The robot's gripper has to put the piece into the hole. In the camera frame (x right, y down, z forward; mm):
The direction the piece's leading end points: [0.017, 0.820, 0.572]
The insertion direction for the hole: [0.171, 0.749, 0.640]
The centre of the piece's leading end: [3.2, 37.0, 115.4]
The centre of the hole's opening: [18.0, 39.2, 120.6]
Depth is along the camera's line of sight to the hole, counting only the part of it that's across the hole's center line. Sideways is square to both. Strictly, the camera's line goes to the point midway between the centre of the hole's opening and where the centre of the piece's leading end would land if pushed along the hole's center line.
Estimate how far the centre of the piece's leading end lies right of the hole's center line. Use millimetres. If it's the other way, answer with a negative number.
-13.9
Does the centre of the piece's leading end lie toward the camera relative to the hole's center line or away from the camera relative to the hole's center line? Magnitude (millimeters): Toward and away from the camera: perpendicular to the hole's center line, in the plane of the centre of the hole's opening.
toward, 0.9 mm
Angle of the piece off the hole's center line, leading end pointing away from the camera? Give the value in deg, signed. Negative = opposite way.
-5
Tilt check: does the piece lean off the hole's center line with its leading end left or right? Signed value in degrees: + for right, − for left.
-9
